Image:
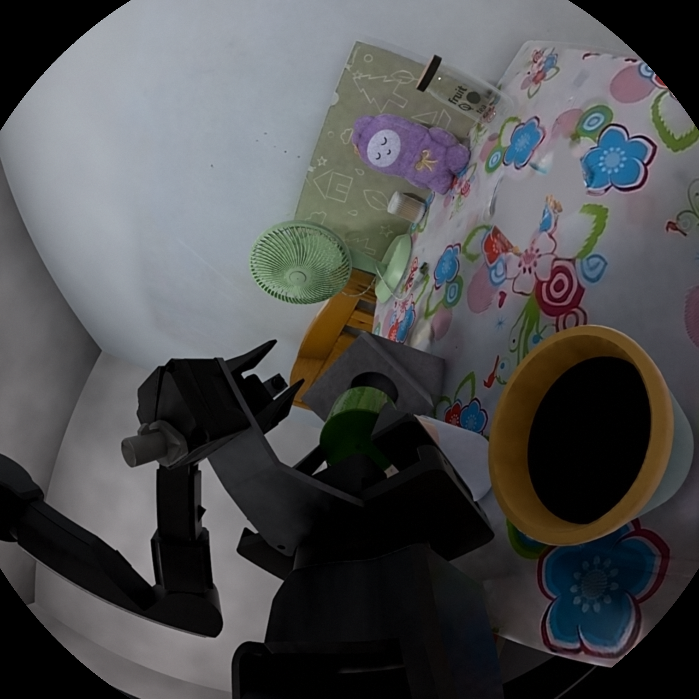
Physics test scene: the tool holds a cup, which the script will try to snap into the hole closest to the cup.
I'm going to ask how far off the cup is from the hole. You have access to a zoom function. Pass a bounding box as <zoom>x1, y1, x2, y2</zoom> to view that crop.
<zoom>290, 330, 440, 480</zoom>
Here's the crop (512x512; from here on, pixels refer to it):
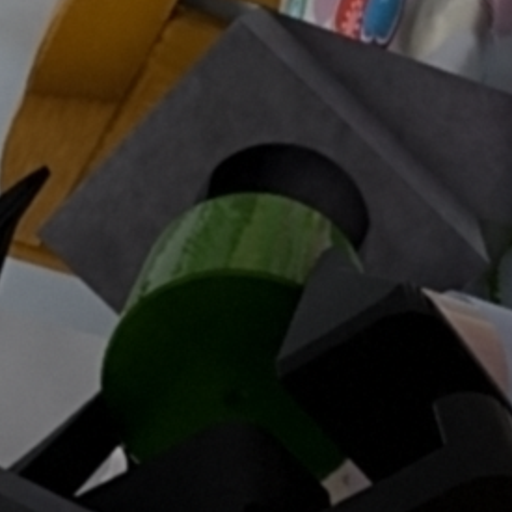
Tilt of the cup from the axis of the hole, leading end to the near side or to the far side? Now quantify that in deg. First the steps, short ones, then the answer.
If it were straight, the cup would be seen about 23° from end-on
It's seen about 24° from end-on
Its tail end leans 24 - 23 = 1° to the far side, so its leading end points to the near side
=> 1° to the near side
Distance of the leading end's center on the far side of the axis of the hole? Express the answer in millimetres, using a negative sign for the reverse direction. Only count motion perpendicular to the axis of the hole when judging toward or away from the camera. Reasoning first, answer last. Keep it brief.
Leading end at (253, 300), hole at (279, 231)
Gap along the axis ≈ 61.2 mm
Pushed straight in, it lands at (282, 224)
Its miss has a component of 7.6 px to the near side
Scale that way ≈ 3.28 px/mm
Offset = 7.6 / 3.28 = 2.3 mm
=> -2.3
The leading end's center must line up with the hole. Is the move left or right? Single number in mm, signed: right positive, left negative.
0.0
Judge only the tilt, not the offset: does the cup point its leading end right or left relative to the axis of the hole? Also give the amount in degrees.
4° left
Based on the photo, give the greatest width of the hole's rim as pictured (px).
181
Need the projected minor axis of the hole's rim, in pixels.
171
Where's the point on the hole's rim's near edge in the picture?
(310, 148)
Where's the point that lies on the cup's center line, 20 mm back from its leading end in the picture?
(246, 338)
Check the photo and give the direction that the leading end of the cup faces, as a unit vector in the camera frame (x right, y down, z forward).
[0.12, -0.17, 0.98]
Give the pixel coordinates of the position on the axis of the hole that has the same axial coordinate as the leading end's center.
(249, 309)
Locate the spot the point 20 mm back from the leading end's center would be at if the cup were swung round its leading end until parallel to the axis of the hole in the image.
(239, 334)
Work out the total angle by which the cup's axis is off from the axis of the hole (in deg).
4
